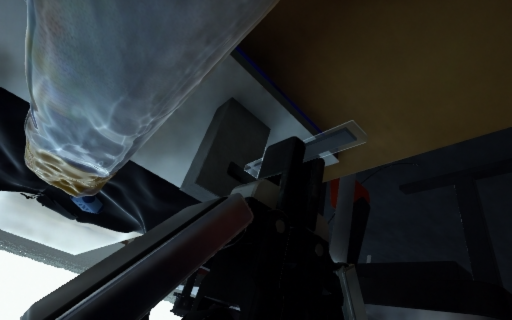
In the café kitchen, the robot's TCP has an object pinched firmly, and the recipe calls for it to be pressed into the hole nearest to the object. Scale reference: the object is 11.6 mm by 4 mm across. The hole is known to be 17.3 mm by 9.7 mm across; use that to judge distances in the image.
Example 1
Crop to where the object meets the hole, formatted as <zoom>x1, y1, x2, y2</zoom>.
<zoom>190, 140, 290, 240</zoom>
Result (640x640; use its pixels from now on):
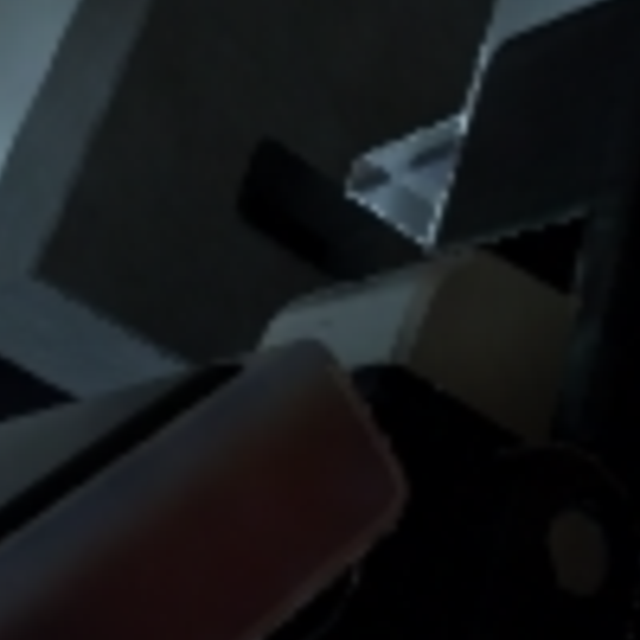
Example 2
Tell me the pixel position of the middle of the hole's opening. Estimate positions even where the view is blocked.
(313, 216)
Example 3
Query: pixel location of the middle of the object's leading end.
(393, 206)
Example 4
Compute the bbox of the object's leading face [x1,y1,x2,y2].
[340, 156, 443, 255]
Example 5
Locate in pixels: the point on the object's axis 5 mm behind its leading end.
(428, 193)
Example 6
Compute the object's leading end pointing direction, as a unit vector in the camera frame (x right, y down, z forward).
[-0.65, 0.27, 0.71]
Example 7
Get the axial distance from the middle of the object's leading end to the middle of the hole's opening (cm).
1.37
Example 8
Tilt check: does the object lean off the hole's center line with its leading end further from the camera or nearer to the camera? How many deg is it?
1° further
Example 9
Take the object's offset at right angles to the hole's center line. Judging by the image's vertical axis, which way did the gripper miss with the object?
Down
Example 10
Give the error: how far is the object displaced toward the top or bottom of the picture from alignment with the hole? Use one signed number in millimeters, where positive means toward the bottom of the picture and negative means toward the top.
+1.9 mm
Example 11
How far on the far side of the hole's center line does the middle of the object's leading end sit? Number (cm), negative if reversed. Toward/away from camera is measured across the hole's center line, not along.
-0.24
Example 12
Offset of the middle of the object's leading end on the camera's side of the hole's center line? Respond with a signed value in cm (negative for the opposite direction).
+0.24
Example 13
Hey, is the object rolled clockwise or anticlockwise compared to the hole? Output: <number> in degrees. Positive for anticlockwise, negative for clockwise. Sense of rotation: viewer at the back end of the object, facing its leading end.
+1
